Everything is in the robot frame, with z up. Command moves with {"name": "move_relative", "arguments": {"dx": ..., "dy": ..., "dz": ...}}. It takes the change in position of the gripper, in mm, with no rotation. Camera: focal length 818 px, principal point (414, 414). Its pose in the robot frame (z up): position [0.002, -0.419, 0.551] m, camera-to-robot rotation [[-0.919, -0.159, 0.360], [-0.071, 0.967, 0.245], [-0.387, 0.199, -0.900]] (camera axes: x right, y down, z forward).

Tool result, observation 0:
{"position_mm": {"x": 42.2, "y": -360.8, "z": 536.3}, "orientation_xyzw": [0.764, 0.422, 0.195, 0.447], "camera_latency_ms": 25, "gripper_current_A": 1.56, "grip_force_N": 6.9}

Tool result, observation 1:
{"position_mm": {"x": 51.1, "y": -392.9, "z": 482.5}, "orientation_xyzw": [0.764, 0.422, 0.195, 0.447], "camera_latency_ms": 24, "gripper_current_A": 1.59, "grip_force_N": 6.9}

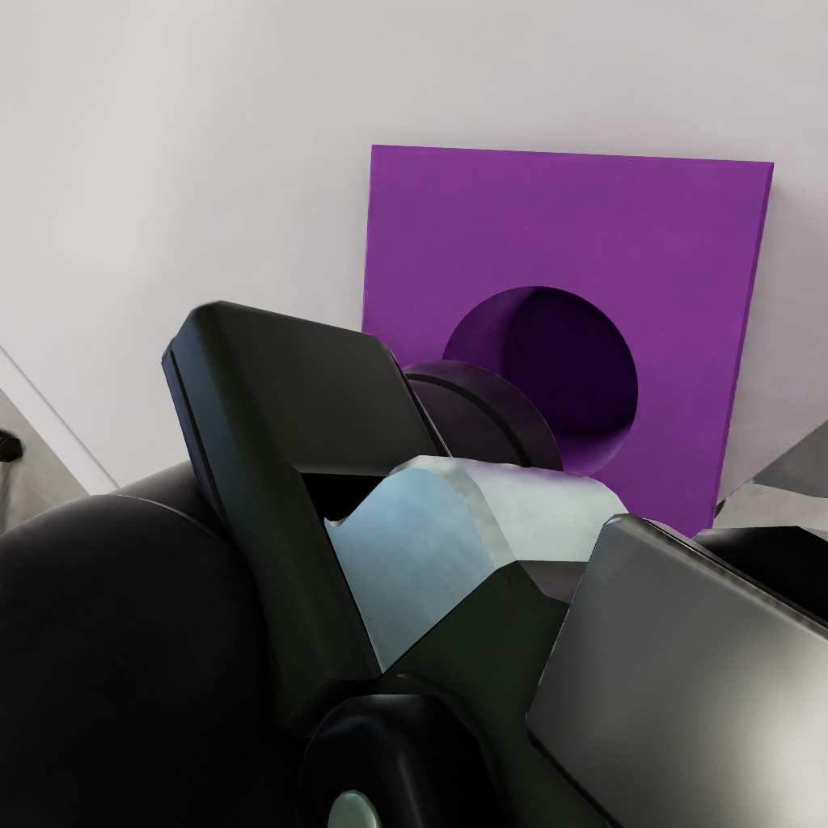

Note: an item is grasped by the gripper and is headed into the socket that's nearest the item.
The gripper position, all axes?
{"x": 51.1, "y": -392.9, "z": 482.5}

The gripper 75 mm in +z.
{"name": "move_relative", "arguments": {"dx": 0.0, "dy": 0.0, "dz": 75.0}}

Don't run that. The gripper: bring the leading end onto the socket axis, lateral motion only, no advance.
{"name": "move_relative", "arguments": {"dx": -3.4, "dy": -7.7, "dz": 0.0}}
